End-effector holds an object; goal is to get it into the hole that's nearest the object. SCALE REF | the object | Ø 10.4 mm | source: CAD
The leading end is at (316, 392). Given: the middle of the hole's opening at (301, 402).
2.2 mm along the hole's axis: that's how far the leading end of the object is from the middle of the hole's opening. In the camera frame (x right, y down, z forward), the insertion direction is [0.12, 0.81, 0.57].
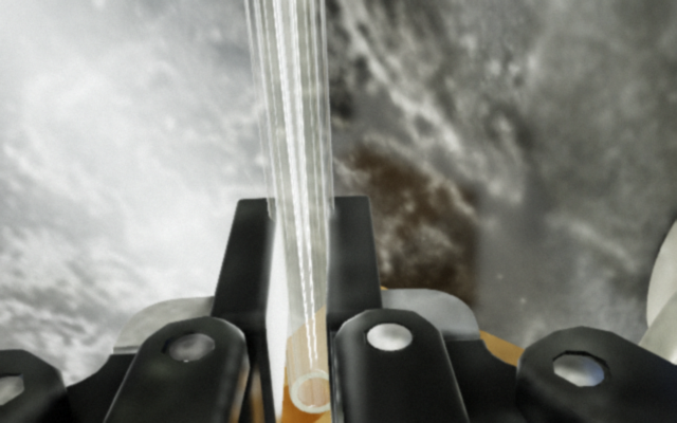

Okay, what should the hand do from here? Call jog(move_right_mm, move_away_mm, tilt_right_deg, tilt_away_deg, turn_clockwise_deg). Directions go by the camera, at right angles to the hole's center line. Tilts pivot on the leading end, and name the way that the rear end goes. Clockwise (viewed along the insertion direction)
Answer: jog(-3.2, 0.4, -5, 1, 0)

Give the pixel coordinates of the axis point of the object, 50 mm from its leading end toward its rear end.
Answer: (298, 176)

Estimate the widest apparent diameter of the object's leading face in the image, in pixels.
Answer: 53 px

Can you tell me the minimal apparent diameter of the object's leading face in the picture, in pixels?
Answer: 42 px

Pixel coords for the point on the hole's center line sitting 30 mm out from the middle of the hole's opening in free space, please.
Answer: (275, 290)

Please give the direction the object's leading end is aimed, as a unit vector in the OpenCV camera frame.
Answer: [0.03, 0.82, 0.57]

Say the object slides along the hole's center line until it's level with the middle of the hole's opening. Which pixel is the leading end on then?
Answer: (317, 400)

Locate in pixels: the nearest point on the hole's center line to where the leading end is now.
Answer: (299, 395)

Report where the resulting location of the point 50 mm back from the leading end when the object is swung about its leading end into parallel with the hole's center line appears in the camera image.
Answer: (271, 179)
